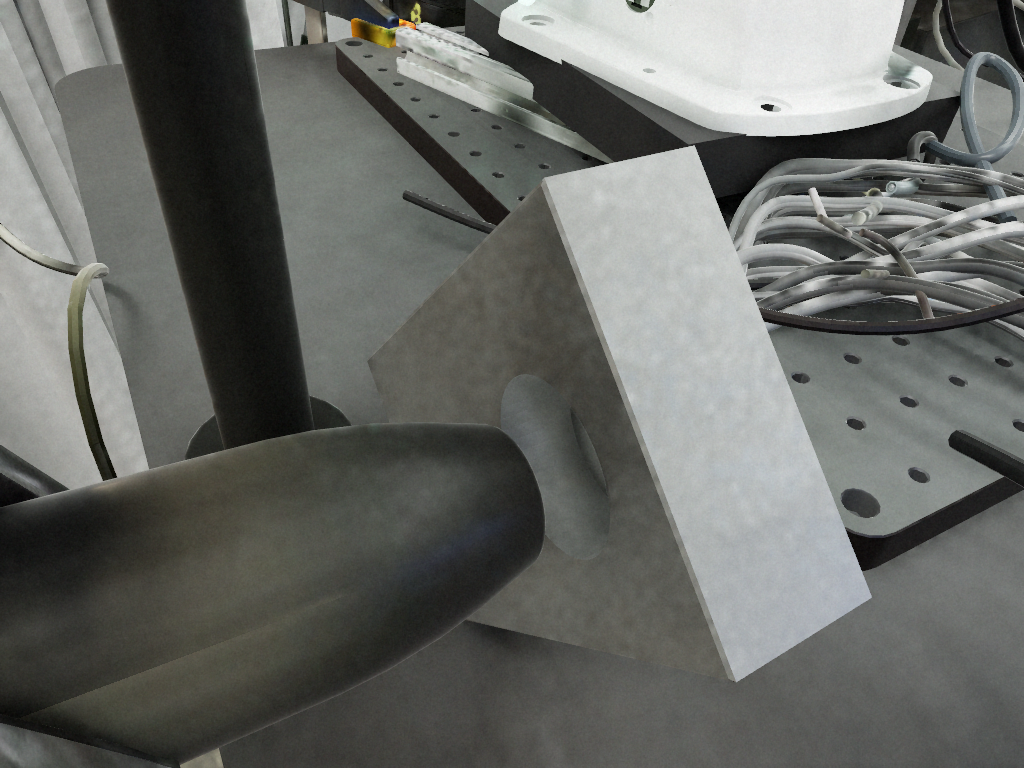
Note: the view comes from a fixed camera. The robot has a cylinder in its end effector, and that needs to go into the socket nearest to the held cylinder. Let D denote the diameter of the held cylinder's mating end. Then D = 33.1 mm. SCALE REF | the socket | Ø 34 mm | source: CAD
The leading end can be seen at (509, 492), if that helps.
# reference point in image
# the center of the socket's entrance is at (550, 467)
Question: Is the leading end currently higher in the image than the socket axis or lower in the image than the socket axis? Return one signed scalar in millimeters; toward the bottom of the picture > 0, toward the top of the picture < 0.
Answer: 1.4

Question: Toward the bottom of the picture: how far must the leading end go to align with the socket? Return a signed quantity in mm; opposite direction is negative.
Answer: -1.4

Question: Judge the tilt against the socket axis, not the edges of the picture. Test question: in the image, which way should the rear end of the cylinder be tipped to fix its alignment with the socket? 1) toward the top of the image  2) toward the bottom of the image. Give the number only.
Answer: 2

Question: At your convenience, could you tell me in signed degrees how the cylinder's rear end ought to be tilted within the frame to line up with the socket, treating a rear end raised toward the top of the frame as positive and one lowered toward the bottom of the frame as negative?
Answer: -3°

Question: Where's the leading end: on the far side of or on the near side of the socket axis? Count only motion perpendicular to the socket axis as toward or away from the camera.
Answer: far side

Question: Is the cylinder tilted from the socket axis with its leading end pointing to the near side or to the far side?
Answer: far side

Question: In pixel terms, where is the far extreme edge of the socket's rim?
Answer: (514, 482)

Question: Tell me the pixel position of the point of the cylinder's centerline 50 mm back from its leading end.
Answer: (208, 596)

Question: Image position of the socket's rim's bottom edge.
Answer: (588, 559)

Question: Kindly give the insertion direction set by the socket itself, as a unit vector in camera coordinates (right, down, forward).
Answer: [0.85, -0.29, 0.43]

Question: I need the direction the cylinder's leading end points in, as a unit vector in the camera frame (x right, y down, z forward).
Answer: [0.85, -0.22, 0.48]

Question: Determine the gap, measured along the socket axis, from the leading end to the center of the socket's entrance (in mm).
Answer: 8.2 mm

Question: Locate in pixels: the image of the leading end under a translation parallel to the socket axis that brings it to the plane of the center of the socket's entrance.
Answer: (550, 476)
